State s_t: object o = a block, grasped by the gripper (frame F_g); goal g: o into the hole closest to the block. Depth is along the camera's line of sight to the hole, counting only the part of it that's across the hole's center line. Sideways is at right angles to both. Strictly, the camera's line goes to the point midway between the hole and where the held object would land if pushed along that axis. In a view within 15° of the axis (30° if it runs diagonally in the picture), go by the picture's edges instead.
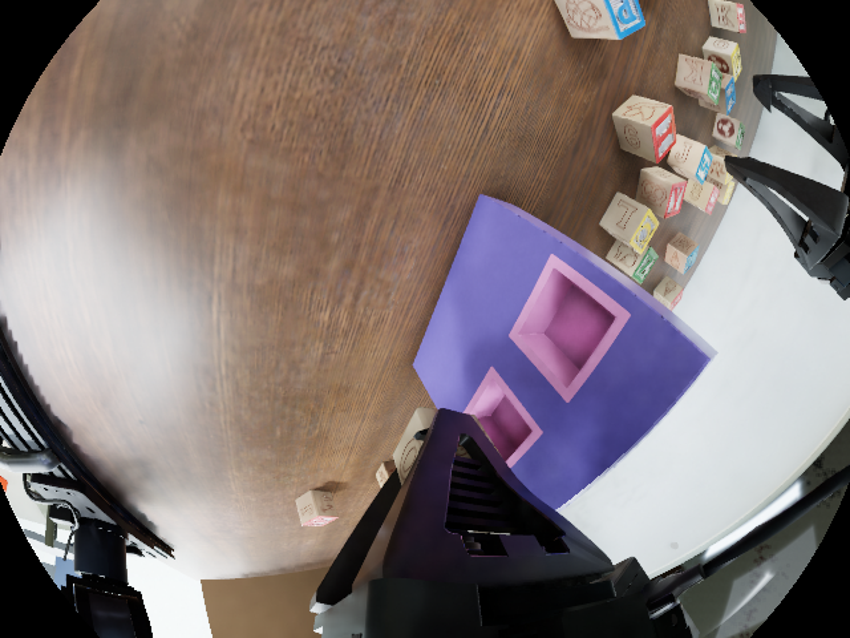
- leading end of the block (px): (474, 462)
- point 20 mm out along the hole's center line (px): (460, 434)
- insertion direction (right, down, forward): [0.86, 0.01, 0.51]
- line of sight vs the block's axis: 53°
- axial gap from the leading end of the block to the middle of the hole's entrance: 15 mm
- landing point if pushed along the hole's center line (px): (500, 453)
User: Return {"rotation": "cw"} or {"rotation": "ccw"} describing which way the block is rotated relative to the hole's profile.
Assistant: {"rotation": "ccw"}
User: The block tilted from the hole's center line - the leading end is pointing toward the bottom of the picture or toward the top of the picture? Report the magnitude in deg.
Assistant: down, 16°
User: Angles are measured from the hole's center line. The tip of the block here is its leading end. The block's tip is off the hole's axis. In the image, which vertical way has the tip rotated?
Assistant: Down
